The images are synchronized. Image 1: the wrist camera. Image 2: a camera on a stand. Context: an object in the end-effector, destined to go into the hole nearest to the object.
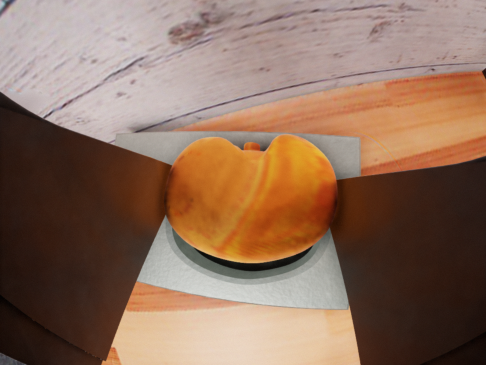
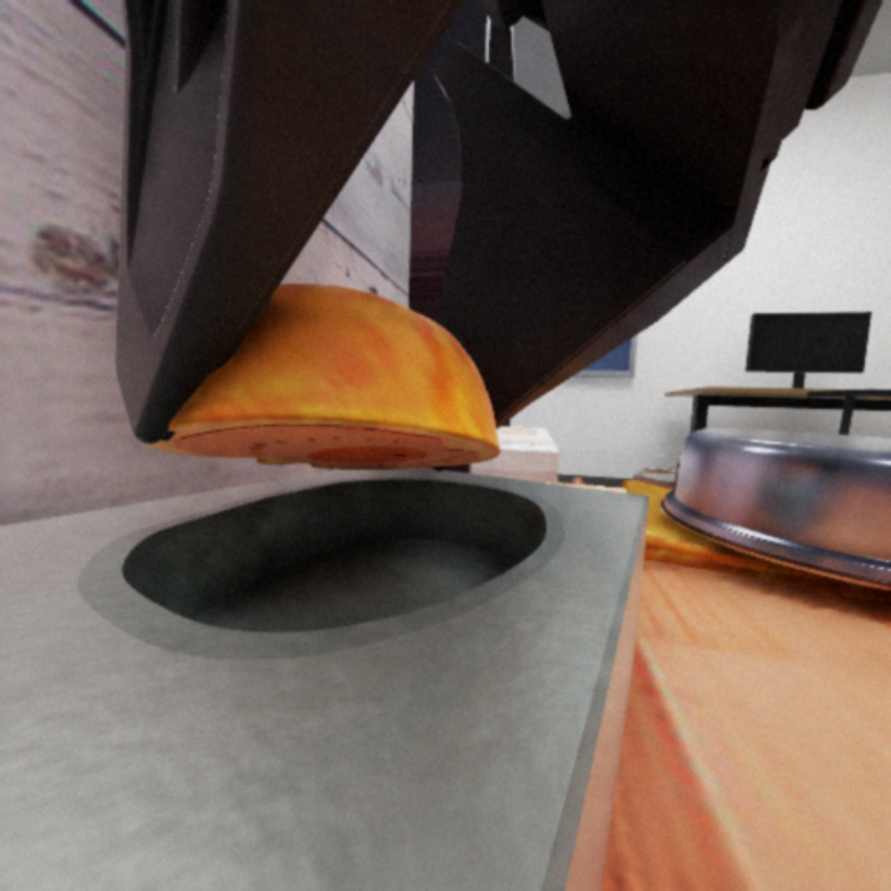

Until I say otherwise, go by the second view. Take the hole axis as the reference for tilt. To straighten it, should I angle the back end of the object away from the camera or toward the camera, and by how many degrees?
Toward the camera, 14 degrees

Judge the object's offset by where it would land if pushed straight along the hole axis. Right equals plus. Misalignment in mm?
-4.0 mm

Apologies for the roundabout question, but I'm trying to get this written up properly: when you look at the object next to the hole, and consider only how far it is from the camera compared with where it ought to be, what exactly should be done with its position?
Move it closer to the camera

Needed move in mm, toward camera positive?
7.7 mm

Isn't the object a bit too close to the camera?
No
